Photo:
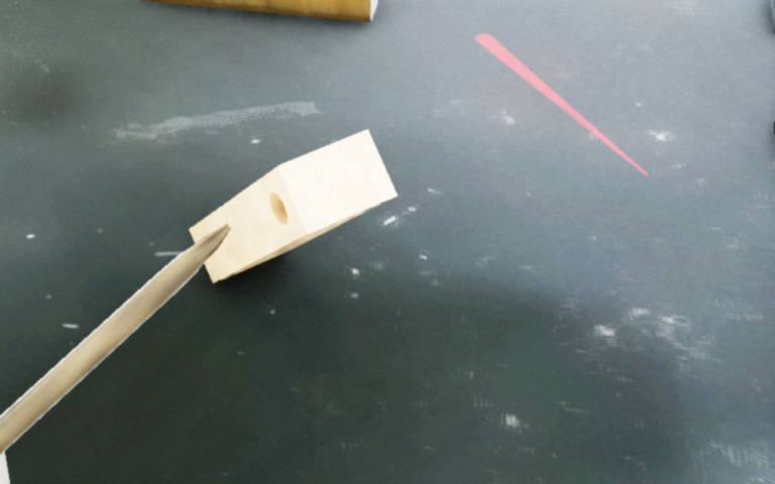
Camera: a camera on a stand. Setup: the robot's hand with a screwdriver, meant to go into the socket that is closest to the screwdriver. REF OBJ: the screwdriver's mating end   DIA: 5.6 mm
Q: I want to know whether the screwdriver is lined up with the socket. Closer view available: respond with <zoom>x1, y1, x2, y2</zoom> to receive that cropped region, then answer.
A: <zoom>140, 90, 330, 280</zoom>
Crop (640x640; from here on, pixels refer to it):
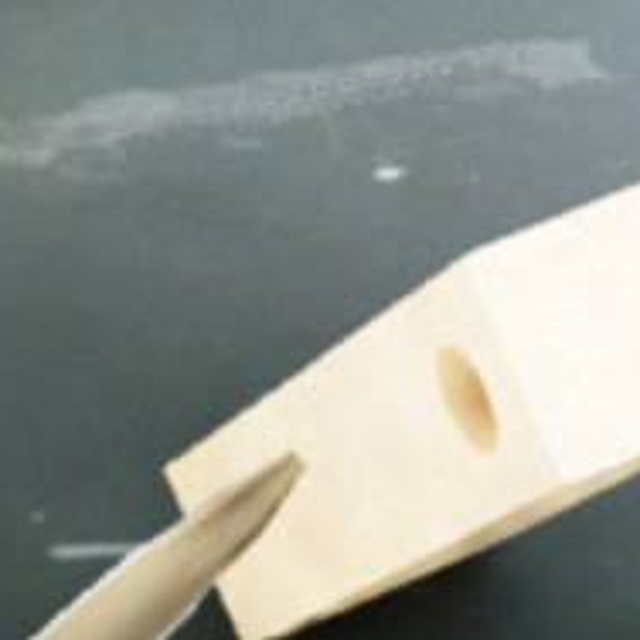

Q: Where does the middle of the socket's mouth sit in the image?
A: (466, 399)

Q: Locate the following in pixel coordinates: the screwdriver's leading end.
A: (299, 457)

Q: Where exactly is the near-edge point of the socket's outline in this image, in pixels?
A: (486, 391)

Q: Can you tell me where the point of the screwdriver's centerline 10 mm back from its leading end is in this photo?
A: (193, 553)

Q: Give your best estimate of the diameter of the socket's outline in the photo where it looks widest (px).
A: 121

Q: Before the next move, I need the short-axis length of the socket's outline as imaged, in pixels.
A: 42

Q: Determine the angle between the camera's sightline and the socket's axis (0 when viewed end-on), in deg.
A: 70

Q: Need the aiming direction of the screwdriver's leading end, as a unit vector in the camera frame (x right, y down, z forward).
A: [0.67, -0.65, 0.36]

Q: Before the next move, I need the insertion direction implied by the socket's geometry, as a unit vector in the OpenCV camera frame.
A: [0.83, -0.37, 0.41]

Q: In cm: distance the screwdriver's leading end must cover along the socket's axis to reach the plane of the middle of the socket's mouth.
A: 1.3 cm

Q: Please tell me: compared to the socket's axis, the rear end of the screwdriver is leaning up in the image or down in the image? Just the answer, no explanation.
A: Down

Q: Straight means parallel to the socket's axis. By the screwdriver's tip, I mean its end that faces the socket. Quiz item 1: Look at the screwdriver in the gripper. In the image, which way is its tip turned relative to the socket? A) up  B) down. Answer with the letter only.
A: A
